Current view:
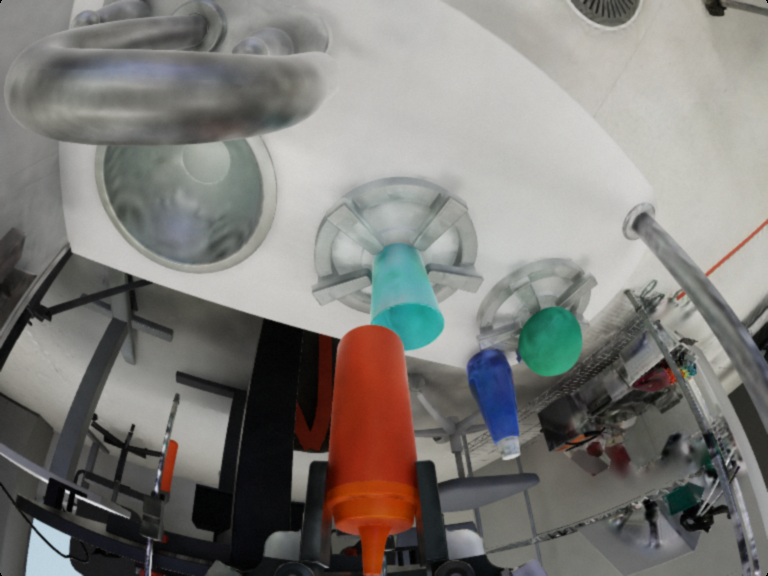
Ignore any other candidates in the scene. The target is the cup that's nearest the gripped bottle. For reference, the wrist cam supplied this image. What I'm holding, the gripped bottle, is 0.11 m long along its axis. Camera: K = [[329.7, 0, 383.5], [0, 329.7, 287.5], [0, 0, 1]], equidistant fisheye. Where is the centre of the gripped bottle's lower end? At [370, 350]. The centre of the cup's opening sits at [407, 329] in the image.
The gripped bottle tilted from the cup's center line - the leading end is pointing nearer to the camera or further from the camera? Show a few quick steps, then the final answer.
If it were straight, the gripped bottle would be seen about 54° from end-on
It's seen about 40° from end-on
Its tail end leans 54 - 40 = 14° nearer to the camera, so its leading end points further from the camera
Final answer: Further
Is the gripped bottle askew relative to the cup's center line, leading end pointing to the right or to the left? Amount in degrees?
Left, 1°
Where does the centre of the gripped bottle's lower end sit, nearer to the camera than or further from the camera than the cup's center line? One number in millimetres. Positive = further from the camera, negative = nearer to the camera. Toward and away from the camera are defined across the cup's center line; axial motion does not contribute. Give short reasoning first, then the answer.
Leading end at [370, 350], cup at [407, 329]
Gap along the axis ≈ 30.4 mm
Pushed straight in, it lands at [368, 308]
Its miss has a component of 24.5 px nearer to the camera
Scale that way ≈ 1.08 px/mm
Offset = 24.5 / 1.08 = 22.7 mm
Final answer: -22.7
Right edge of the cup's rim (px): [442, 325]
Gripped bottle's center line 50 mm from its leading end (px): [374, 426]
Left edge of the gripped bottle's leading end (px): [337, 353]
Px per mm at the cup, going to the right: 1.6
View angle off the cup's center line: 51°
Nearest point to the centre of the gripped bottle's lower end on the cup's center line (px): [413, 369]
